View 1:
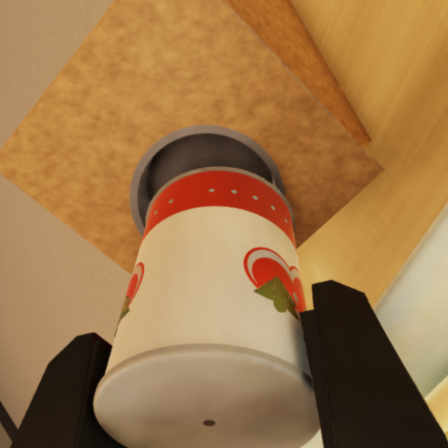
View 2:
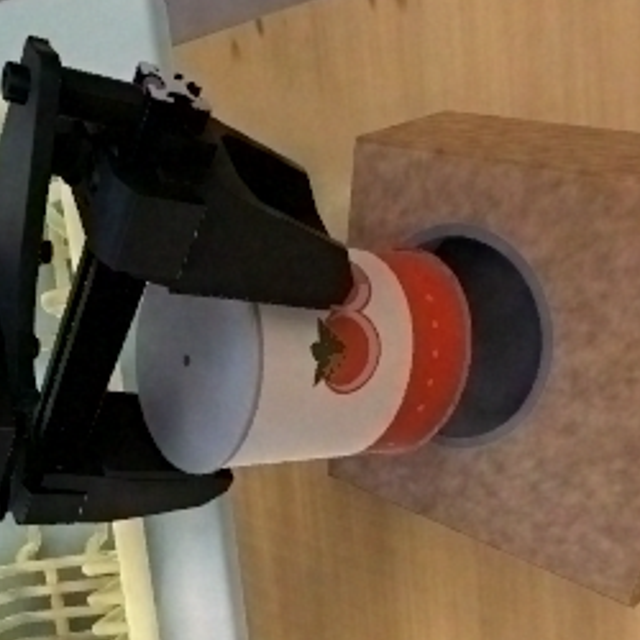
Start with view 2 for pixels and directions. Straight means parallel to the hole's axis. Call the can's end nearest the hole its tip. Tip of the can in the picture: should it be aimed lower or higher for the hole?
higher

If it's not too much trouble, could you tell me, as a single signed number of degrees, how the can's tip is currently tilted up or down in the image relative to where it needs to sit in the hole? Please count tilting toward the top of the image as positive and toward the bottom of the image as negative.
-17°

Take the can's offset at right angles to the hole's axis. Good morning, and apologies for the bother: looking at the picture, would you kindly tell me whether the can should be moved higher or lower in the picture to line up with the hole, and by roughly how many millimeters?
Lower, by 3.2 mm

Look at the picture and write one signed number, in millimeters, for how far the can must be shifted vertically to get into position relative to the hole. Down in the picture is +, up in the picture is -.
+3.2 mm

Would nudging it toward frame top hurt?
Yes

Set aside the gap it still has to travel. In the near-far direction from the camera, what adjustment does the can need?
Move it nearer the camera.

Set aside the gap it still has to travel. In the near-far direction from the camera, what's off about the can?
It's too far from the camera.
